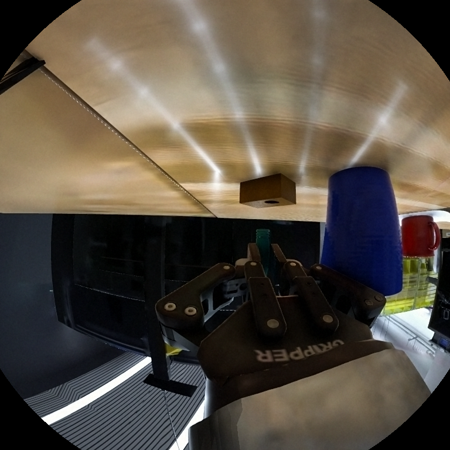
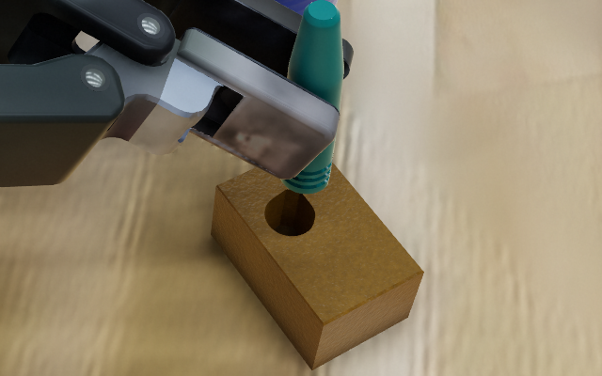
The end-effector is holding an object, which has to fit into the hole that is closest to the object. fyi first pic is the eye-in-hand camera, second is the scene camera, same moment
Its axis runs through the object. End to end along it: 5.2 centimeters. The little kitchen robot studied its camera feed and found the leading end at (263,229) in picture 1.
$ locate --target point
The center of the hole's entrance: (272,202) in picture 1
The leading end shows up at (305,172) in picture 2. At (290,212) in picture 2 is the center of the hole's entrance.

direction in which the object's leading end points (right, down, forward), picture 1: [0.05, -0.99, 0.15]
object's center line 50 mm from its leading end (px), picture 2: (322,15)
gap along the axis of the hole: 2.58 cm
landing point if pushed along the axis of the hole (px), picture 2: (292,236)
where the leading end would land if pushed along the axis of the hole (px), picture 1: (264,202)
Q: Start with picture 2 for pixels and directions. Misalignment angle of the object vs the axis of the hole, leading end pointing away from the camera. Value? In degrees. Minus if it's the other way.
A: 0
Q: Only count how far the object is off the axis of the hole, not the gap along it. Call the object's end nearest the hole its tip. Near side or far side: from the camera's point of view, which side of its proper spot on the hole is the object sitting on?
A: Near side
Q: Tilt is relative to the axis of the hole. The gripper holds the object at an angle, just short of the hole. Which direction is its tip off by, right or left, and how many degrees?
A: Right, 3 degrees
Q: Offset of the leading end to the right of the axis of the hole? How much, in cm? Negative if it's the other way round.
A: 0.17
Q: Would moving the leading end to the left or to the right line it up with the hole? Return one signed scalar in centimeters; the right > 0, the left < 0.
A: -0.17
